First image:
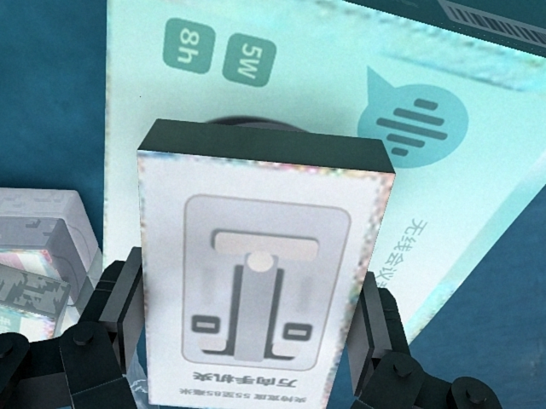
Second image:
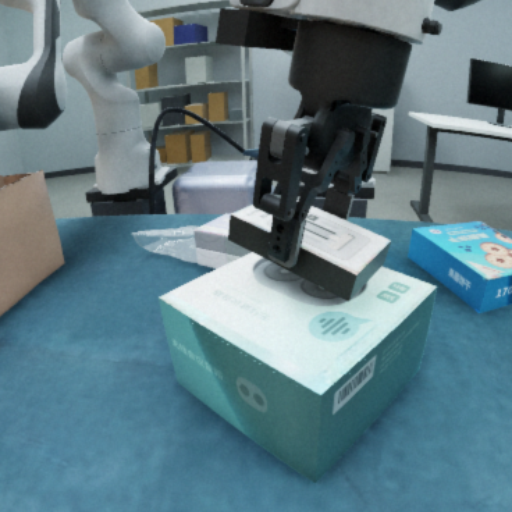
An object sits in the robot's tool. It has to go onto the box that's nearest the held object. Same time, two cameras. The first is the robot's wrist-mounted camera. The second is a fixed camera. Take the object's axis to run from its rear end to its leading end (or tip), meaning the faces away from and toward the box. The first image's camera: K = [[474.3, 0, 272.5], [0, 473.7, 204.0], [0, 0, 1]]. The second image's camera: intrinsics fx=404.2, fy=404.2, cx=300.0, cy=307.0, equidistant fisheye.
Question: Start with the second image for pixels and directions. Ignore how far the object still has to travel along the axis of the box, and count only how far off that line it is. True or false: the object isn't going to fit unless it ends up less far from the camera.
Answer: True
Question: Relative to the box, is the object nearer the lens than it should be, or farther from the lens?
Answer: Farther
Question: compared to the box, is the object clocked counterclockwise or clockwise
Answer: counterclockwise
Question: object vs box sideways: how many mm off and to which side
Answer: 4 mm, right
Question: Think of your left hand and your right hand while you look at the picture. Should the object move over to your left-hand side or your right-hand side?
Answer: It should move over to the left-hand side.
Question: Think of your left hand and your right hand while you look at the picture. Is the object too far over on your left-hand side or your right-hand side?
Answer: It's too far over on the right-hand side.
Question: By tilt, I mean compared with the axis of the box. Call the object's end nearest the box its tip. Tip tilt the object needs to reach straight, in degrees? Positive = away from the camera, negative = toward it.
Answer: -5°
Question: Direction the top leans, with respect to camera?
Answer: Toward the camera.
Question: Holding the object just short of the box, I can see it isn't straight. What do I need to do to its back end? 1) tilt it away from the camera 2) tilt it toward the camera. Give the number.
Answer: 1
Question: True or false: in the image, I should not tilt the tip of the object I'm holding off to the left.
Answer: True
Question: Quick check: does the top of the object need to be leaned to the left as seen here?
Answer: Yes.
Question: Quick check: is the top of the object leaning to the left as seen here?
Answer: No.
